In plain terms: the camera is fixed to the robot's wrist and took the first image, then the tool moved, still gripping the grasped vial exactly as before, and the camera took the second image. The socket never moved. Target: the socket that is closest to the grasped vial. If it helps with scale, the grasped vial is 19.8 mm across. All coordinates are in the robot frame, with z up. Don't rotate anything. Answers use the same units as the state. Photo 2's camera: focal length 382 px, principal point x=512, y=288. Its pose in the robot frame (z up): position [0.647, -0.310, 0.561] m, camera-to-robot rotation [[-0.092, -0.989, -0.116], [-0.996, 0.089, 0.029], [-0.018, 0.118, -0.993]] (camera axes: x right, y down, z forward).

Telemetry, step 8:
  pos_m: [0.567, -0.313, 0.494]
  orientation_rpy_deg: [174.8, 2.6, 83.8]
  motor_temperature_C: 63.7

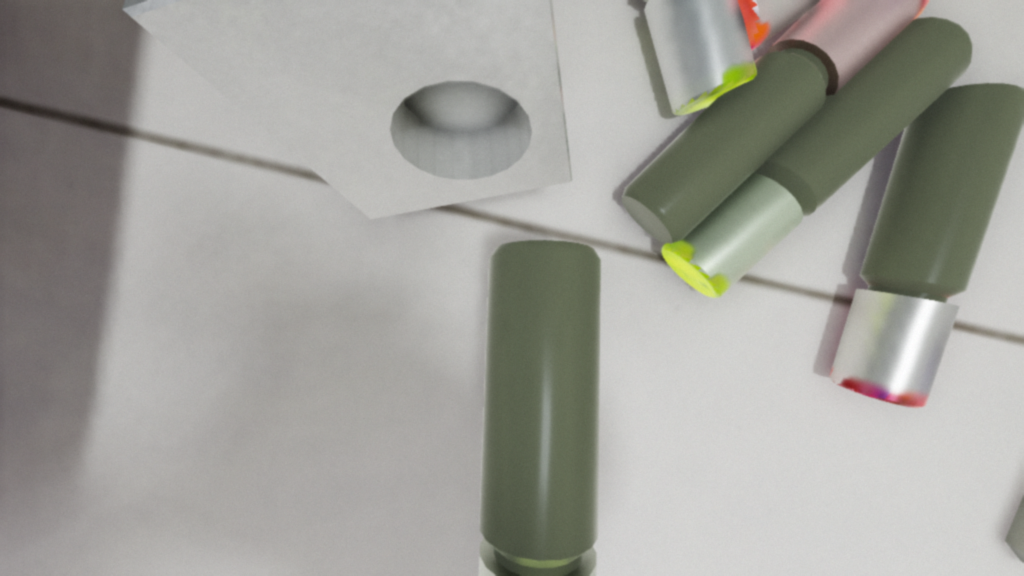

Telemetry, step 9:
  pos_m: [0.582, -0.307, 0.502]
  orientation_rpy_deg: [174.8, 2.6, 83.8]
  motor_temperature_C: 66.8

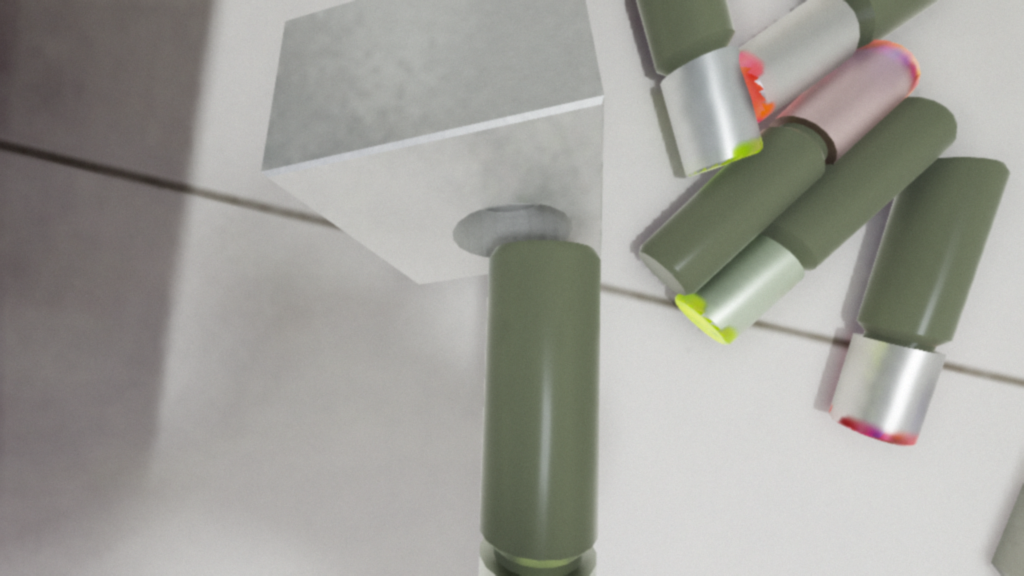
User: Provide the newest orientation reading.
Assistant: [174.8, 2.6, 83.8]
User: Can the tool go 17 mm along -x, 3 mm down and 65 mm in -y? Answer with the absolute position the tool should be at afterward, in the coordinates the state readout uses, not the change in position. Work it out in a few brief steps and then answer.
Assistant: Now at [0.582, -0.307, 0.502]
Move by [-0.017, -0.065, -0.003]
x: 0.582 - 0.017 = 0.565
y: -0.307 - 0.065 = -0.372
z: 0.502 - 0.003 = 0.499
Answer: [0.565, -0.372, 0.499]
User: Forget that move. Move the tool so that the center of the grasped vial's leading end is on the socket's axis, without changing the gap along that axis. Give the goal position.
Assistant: [0.582, -0.302, 0.502]
